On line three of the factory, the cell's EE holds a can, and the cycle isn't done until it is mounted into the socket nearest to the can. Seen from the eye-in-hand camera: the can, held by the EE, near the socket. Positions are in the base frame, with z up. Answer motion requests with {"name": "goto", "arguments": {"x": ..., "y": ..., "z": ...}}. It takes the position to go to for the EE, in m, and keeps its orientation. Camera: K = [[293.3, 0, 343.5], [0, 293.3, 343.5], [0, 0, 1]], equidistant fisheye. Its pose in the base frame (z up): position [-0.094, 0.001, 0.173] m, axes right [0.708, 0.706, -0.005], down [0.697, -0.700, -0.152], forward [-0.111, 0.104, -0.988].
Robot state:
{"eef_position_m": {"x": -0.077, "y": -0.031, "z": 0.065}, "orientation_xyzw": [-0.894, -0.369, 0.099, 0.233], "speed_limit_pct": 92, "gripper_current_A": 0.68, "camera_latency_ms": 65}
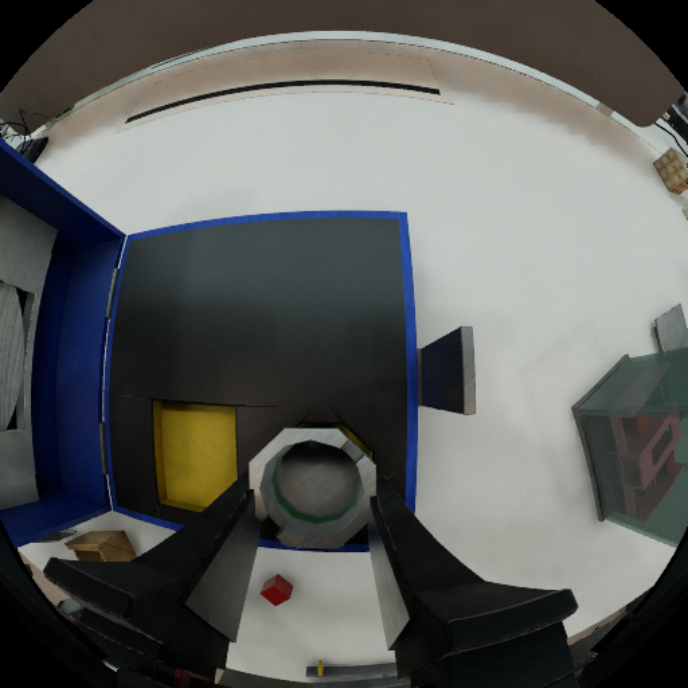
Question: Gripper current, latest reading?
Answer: 0.68 A
